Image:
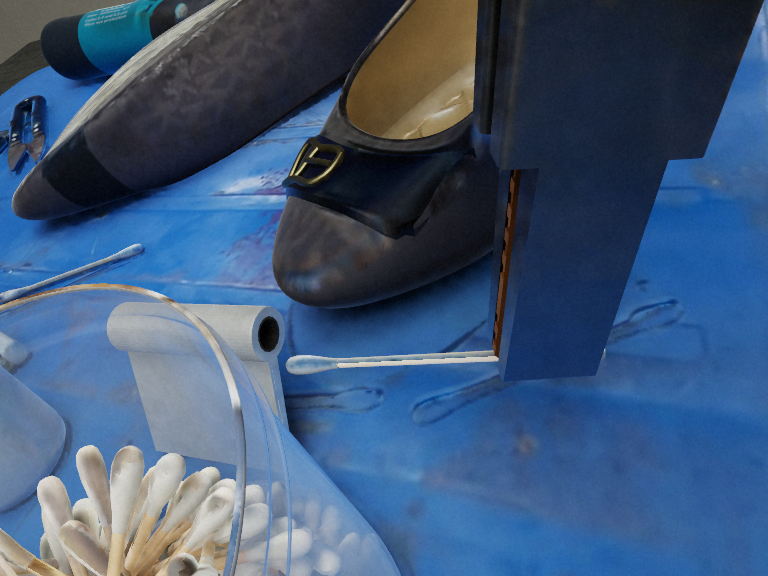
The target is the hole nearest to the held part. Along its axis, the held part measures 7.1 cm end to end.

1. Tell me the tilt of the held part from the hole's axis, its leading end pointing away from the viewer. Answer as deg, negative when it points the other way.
7
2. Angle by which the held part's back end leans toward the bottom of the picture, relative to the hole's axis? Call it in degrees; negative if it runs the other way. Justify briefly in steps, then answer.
Leading end at [288, 365]
50 mm back along its center line: [487, 355]
If it were straight, that would be at [497, 382]
The difference has a component of 26.3 px toward the top of the picture
At about 5.14 px/mm, that's 26.3 / 5.14 = 5.1 mm
Its back end leans asin(5.1 / 50) = 6° that way, so its leading end points toward the bottom of the picture
Final answer: -6
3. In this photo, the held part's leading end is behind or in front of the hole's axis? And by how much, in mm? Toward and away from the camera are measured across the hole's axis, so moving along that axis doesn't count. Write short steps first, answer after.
Leading end at [288, 365], hole at [268, 334]
Gap along the axis ≈ 2.6 mm
Pushed straight in, it lands at [279, 364]
Its miss has a component of 13.0 px away from the viewer
Scale that way ≈ 2.48 px/mm
Offset = 13.0 / 2.48 = 5.2 mm
Final answer: 5.2 mm behind
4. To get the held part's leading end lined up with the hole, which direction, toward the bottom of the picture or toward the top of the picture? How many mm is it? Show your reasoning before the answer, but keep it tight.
Leading end at [288, 365], hole at [268, 334]
Gap along the axis ≈ 2.6 mm
Pushed straight in, it lands at [279, 364]
Its miss has a component of 29.9 px toward the bottom of the picture
Scale that way ≈ 4.25 px/mm
Offset = 29.9 / 4.25 = 7.0 mm
Final answer: 7.0 mm up
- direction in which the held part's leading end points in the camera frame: [-0.85, 0.11, 0.51]
